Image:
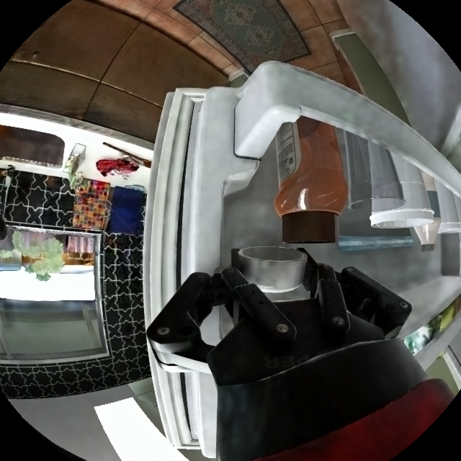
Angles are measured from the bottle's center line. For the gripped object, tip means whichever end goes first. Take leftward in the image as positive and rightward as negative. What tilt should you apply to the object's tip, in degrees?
3°

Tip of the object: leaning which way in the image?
Right

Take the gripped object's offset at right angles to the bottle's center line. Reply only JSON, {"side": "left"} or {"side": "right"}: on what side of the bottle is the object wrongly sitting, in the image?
{"side": "left"}

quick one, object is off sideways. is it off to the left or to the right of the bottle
to the left

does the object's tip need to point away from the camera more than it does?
yes

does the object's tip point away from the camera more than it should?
no
